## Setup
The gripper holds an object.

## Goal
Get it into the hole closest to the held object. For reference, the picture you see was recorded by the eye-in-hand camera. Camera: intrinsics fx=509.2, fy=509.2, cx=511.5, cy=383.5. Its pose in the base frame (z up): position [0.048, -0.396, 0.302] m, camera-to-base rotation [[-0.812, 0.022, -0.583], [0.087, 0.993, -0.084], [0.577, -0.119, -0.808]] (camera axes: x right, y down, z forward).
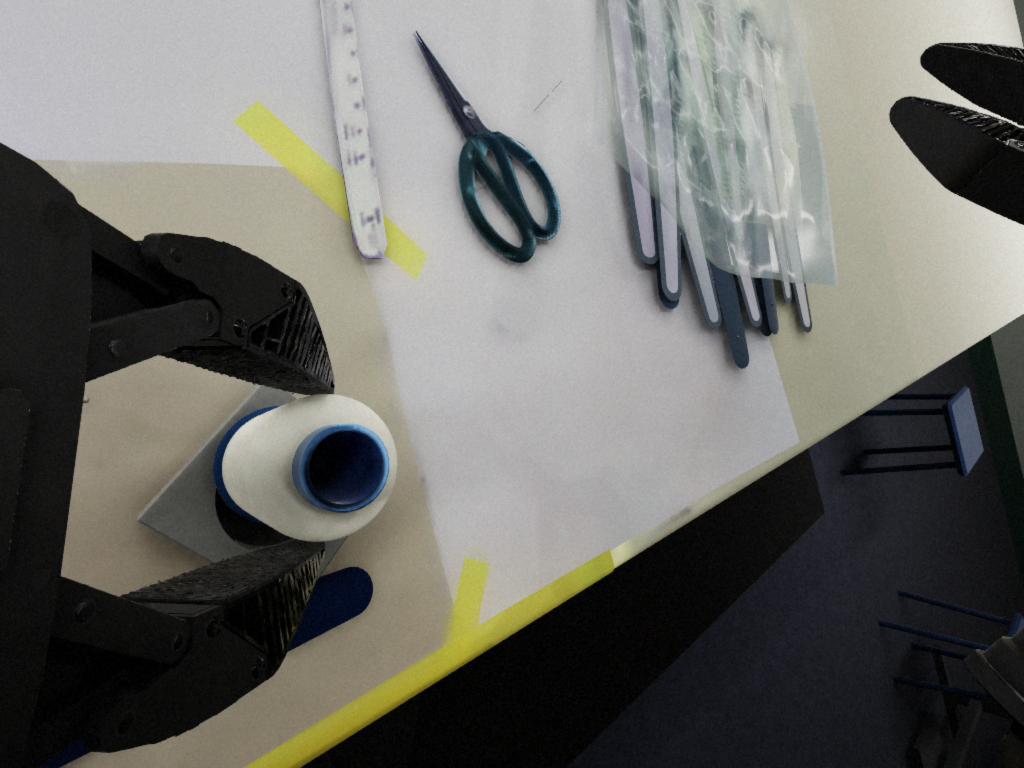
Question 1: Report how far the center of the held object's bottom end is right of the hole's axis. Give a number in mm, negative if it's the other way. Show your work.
Leading end at [280, 464], hole at [282, 493]
Gap along the axis ≈ 2.5 mm
Pushed straight in, it lands at [278, 464]
Its miss has a component of 5.5 px left
Scale that way ≈ 2.14 px/mm
Offset = 5.5 / 2.14 = 2.6 mm
Answer: -2.6

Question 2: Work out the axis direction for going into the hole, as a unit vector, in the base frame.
[0.00, 0.00, -1.00]

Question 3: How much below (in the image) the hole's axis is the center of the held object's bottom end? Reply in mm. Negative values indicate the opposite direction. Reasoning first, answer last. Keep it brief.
Leading end at [280, 464], hole at [282, 493]
Gap along the axis ≈ 2.5 mm
Pushed straight in, it lands at [278, 464]
Its miss has a component of 29.4 px up in the image
Scale that way ≈ 2.02 px/mm
Offset = 29.4 / 2.02 = 14.6 mm
Answer: -14.6

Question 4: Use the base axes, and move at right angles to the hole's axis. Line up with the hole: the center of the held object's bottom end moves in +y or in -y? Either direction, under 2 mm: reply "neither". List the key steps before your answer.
Move right ≈ 2.6 mm, along [-0.99, 0.11, 0.00]
Move down in the image ≈ 14.5 mm, along [0.11, 0.99, 0.00]
y: 2.6 × 0.11 + 14.5 × 0.99 = 14.6 mm
Answer: +y

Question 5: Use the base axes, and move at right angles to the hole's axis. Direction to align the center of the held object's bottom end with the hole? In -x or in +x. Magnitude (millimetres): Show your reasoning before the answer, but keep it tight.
Move right ≈ 2.6 mm, along [-0.99, 0.11, 0.00]
Move down in the image ≈ 14.5 mm, along [0.11, 0.99, 0.00]
x: 2.6 × -0.99 + 14.5 × 0.11 = -1.0 mm
Answer: 1.0 mm -x

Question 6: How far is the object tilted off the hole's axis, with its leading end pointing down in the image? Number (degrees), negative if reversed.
0

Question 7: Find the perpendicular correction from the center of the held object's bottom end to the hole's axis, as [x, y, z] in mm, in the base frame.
[-1.0, 14.7, 0.0]

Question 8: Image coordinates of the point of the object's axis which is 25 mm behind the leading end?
[290, 464]

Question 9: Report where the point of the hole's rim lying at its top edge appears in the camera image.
[286, 434]

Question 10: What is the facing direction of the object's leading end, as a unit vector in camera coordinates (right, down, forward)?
[-0.56, 0.12, 0.82]

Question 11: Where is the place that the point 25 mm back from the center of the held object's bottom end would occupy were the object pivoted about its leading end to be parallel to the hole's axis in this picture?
[291, 464]
